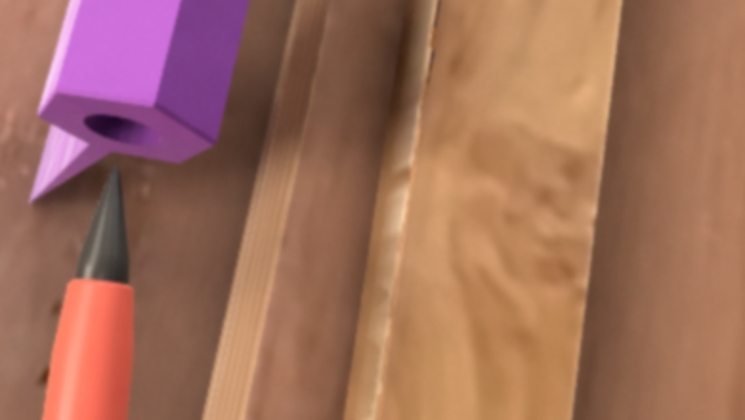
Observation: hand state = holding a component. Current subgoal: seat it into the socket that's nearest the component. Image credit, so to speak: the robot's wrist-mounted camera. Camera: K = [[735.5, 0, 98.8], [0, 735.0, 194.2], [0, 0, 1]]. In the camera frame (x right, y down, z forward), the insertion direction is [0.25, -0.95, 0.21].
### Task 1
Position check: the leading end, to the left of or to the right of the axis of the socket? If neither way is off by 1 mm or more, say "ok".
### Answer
ok
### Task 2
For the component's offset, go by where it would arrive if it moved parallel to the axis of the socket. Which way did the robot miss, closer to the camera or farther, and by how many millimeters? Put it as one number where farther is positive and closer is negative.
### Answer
-2.5 mm
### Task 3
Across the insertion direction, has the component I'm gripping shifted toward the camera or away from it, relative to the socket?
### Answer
It has shifted toward the camera.
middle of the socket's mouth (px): [122, 130]
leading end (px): [115, 165]
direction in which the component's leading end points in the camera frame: [0.12, -0.97, 0.22]
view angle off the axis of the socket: 73°
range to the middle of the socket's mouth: 8.8 cm
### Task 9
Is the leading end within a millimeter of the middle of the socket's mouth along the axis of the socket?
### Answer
no
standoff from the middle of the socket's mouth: 5.0 mm
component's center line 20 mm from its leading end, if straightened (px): [71, 338]
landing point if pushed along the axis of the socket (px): [126, 125]
